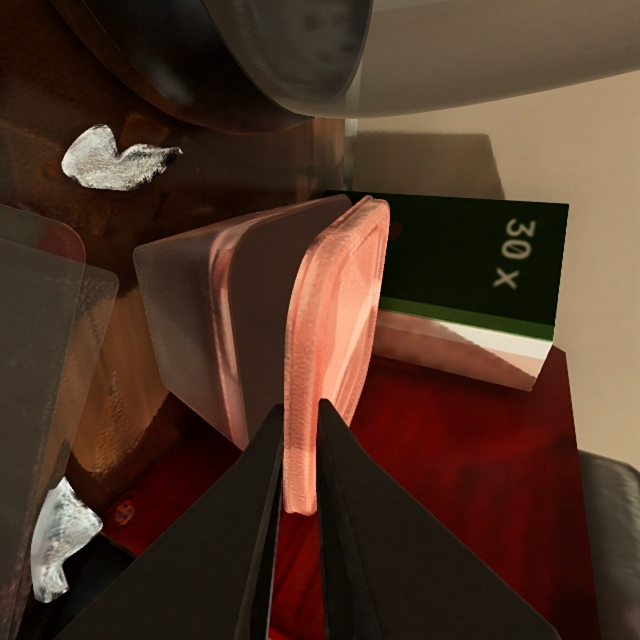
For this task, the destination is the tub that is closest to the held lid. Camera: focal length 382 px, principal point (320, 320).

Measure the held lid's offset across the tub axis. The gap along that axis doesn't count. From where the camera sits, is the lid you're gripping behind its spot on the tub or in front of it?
In front
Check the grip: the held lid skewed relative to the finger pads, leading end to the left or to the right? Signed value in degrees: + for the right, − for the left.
-69.7
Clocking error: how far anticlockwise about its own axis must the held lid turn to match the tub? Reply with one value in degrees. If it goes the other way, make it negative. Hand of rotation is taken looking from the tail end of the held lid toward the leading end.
-1.0
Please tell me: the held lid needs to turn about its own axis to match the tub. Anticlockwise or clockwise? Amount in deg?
1.0 degrees clockwise
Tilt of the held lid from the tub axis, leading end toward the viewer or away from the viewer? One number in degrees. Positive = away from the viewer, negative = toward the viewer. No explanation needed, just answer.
-9.8
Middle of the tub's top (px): (309, 319)
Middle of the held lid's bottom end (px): (335, 340)
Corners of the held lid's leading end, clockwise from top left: (285, 261), (375, 187), (353, 370), (282, 539)
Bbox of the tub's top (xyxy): [218, 187, 356, 483]
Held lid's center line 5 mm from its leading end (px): (347, 343)
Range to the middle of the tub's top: 16.8 cm
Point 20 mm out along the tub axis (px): (351, 328)
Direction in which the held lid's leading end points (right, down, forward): [-0.95, -0.19, 0.25]
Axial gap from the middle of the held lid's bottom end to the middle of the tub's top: 15.9 mm
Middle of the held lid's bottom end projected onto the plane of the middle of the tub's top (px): (301, 333)
